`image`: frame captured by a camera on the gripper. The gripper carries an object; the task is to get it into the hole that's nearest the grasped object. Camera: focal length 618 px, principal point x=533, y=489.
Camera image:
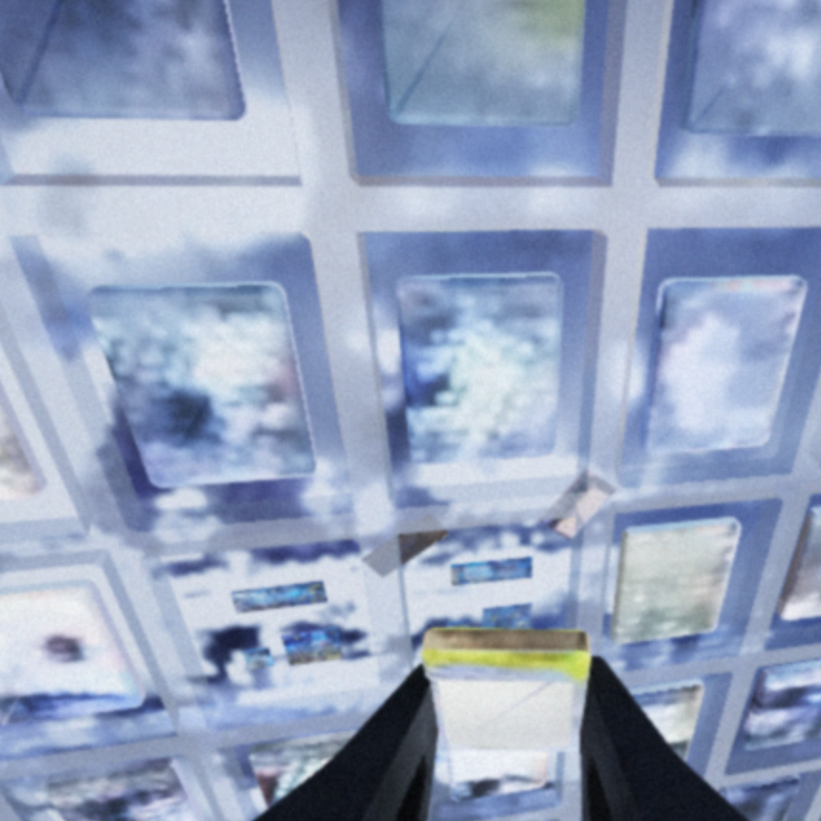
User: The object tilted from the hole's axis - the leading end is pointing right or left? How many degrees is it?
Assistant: 13° right
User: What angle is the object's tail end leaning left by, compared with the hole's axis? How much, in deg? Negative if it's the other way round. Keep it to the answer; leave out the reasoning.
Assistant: 13
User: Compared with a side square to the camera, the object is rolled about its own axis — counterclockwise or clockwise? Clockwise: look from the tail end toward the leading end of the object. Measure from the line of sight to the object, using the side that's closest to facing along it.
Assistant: Counterclockwise
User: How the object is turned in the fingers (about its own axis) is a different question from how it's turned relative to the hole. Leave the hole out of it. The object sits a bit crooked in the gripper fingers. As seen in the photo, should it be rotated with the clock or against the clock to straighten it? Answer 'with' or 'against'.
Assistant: with
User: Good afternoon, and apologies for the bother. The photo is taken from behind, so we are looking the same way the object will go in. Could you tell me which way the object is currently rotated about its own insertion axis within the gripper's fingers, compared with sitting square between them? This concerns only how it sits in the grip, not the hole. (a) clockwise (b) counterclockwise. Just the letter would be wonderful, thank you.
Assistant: b
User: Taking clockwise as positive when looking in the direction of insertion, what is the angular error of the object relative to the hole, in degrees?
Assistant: -3°
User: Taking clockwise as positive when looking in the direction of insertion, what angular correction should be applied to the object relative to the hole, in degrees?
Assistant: 3°
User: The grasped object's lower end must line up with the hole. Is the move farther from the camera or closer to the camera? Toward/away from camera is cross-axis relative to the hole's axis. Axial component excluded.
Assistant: Farther
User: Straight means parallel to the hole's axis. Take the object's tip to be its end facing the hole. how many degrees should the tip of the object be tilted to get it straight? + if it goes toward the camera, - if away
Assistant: -8°
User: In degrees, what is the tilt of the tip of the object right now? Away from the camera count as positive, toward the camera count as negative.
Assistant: -8°
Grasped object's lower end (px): x=510, y=680
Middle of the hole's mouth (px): x=493, y=615
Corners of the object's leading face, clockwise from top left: x=423, y=624, x=589, y=626, x=581, y=726, x=445, y=724
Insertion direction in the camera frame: [-0.20, -0.53, 0.83]
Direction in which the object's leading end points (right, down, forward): [0.02, -0.67, 0.74]
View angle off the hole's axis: 44°
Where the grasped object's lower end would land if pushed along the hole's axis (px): x=492, y=597
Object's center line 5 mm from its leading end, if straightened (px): x=515, y=703
